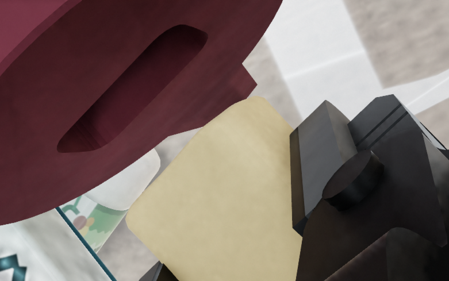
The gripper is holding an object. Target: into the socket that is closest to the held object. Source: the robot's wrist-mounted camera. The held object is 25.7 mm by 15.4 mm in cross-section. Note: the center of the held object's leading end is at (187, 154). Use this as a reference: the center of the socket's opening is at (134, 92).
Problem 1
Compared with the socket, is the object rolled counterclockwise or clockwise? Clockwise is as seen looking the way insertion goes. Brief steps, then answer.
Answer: Across its leading end, its midline runs from (141, 207) to (240, 94)
Matched to the socket, that would run from (130, 212) to (249, 92)
So it's rolled about 16° counterclockwise
So: counterclockwise
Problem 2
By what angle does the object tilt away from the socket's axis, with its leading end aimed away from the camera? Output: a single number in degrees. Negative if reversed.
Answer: -3
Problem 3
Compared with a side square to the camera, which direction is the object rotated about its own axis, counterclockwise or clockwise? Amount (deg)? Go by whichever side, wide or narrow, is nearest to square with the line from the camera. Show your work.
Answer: Across its leading end, its midline runs from (141, 207) to (240, 94)
Square to the camera, that would run from (121, 214) to (252, 95)
So it's rolled about 33° counterclockwise
So: counterclockwise, 33 degrees
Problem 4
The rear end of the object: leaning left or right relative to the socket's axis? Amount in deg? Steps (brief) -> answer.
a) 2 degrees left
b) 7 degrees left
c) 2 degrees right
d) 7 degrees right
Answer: Leading end at (187, 154)
20 mm back along its center line: (283, 259)
If it were straight, that would be at (278, 263)
The difference has a component of 5.9 px right
At about 7.24 px/mm, that's 5.9 / 7.24 = 0.8 mm
Its rear end leans asin(0.8 / 20) = 2° that way, so its leading end points left
So: c
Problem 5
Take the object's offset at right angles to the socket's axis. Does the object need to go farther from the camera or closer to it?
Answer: Farther from the camera, by 1.6 mm.
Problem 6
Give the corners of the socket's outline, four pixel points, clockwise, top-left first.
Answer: (173, 19), (215, 36), (102, 150), (45, 153)
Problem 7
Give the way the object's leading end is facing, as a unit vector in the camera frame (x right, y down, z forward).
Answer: [-0.67, -0.74, 0.09]
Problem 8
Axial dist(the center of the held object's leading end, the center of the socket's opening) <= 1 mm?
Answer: no
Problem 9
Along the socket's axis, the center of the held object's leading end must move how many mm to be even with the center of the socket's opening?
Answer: 12.7 mm
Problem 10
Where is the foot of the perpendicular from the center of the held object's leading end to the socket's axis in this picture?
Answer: (188, 157)
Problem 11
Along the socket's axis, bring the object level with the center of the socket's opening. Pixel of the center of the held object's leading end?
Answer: (132, 88)
